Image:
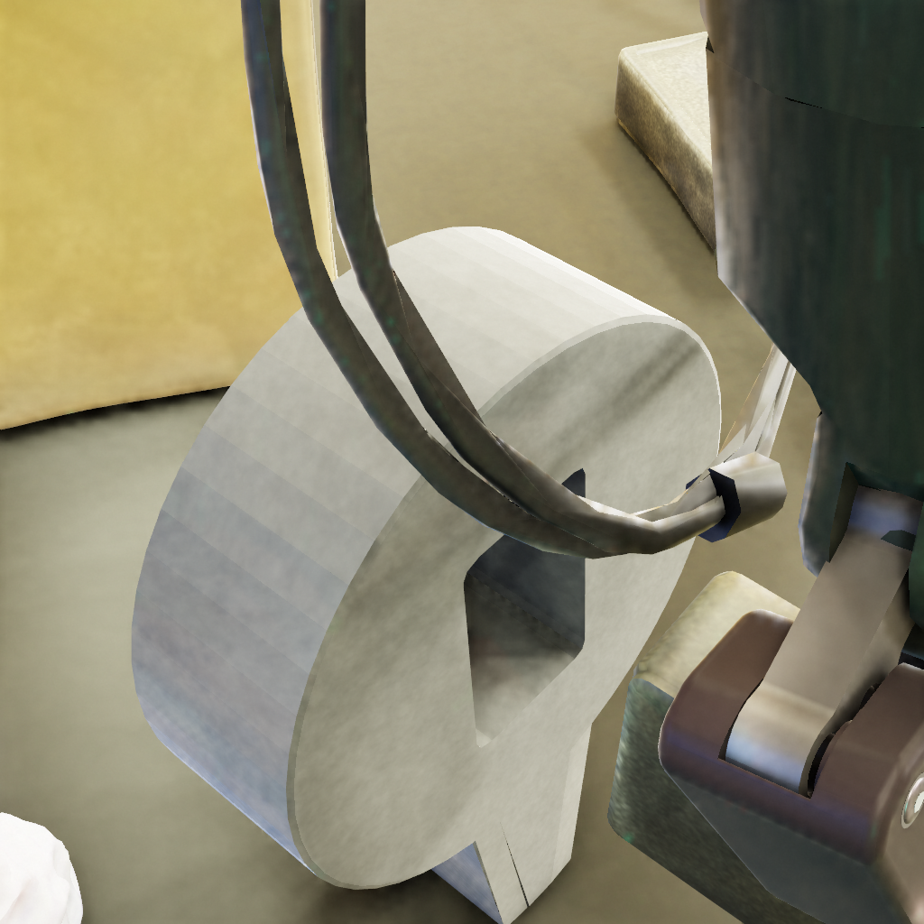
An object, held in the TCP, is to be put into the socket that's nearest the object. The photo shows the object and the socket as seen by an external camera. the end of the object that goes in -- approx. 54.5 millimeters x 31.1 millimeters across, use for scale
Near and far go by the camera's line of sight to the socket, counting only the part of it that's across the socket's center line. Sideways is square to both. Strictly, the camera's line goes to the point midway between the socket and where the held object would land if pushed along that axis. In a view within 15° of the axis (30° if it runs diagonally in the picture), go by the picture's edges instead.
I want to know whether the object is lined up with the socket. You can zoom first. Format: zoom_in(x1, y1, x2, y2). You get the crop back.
zoom_in(320, 354, 890, 924)
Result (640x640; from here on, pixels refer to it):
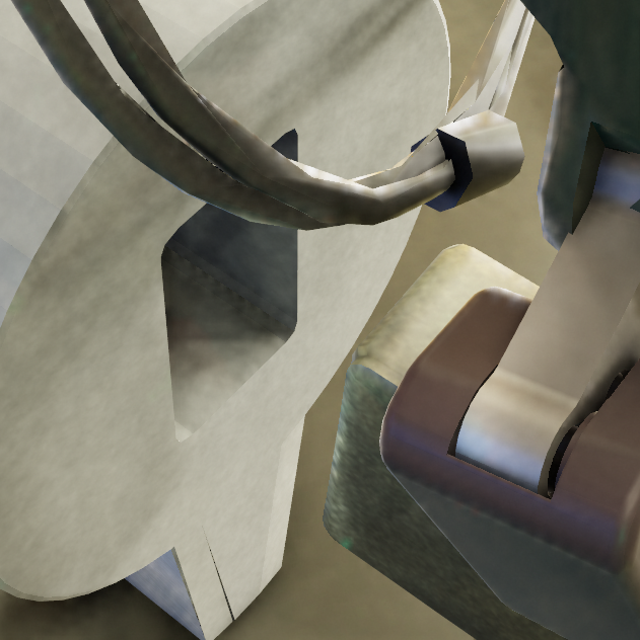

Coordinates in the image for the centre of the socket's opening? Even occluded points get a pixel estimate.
(235, 292)

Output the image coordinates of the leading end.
(376, 386)

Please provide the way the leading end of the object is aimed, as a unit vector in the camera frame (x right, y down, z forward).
[-0.78, -0.45, 0.43]

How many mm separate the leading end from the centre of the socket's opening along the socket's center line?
29.0 mm

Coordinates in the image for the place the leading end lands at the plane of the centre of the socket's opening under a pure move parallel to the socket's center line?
(241, 297)

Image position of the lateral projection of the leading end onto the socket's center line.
(370, 382)

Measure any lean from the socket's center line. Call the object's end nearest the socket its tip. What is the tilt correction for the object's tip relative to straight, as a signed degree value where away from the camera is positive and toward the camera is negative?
+4.2°

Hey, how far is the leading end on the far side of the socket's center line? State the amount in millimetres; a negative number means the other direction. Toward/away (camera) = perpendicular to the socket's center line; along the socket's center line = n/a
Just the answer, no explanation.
3.4

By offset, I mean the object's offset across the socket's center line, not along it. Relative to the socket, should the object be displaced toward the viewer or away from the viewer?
Toward the viewer

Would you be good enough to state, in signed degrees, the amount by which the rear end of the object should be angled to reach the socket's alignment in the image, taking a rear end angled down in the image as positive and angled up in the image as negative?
+2.0°

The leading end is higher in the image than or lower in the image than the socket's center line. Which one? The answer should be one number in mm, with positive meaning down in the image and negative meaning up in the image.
0.0

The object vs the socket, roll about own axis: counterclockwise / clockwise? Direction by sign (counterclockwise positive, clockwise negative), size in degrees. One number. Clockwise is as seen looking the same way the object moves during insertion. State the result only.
-2.1

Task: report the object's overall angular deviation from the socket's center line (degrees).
4.6°

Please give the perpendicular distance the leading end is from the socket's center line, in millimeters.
3.4 mm
